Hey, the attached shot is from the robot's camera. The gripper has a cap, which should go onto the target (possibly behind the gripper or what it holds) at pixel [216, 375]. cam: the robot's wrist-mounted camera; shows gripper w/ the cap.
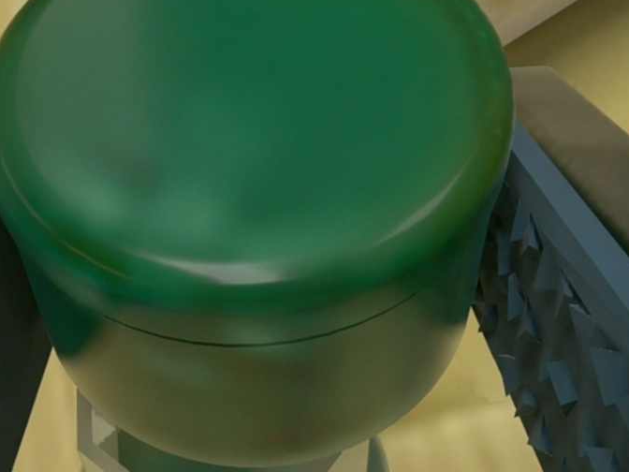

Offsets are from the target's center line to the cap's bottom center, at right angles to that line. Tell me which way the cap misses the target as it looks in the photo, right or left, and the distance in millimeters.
Right, 4.2 millimeters

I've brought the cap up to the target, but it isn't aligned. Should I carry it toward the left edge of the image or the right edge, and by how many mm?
The left edge, 4.2 mm
